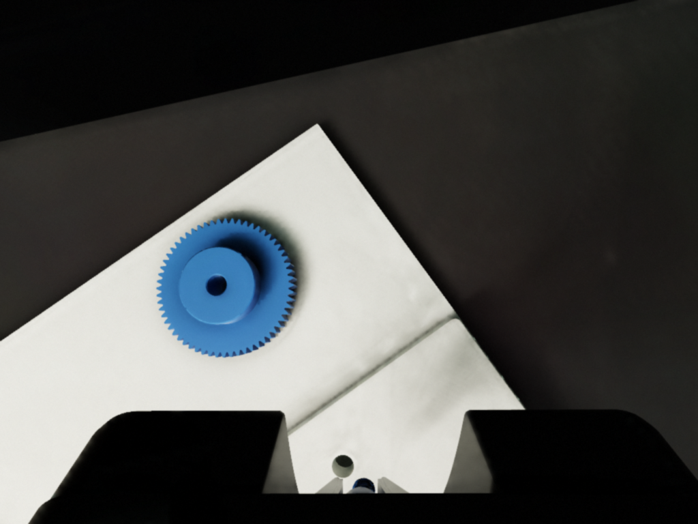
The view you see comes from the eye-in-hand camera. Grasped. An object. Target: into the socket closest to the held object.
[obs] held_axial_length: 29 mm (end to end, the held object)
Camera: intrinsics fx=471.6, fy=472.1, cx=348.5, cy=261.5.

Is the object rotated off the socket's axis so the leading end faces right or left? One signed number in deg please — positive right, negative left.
2
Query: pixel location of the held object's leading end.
(363, 489)
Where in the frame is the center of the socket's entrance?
(342, 466)
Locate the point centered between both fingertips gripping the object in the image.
(358, 489)
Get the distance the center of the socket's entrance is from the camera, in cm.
21.2 cm
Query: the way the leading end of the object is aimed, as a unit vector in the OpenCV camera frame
[0.07, 0.19, 0.98]
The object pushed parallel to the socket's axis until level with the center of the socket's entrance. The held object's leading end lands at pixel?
(365, 466)
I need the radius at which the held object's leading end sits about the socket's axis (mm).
9.1
